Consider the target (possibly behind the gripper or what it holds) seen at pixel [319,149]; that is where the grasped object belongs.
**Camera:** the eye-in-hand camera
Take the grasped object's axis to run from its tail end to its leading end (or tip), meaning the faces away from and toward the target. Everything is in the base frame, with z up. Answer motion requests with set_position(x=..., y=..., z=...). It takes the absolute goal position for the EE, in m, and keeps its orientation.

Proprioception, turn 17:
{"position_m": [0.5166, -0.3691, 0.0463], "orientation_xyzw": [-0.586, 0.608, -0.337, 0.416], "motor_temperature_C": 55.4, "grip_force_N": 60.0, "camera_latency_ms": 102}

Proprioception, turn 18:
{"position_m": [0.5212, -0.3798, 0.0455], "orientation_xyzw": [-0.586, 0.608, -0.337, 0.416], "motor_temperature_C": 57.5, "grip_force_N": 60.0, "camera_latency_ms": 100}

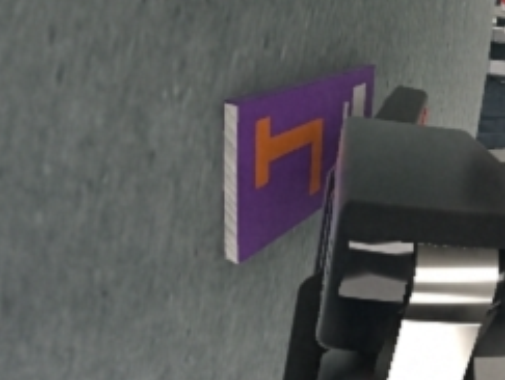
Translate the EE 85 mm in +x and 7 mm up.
set_position(x=0.6062, y=-0.3798, z=0.0525)
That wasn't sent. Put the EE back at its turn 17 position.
set_position(x=0.5166, y=-0.3691, z=0.0463)
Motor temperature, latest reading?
57.5 C
